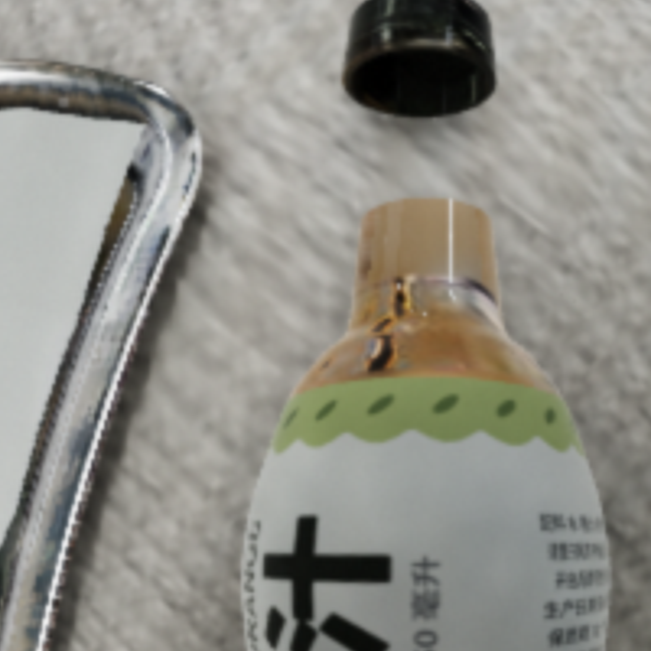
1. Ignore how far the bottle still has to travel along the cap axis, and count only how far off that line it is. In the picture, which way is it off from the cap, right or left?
right
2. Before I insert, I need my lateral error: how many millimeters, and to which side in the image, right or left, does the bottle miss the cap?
1.8 mm, right
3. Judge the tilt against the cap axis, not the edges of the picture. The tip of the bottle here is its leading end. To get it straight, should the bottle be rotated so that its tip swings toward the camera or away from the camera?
Toward the camera
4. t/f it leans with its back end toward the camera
true
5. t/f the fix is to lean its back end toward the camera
false
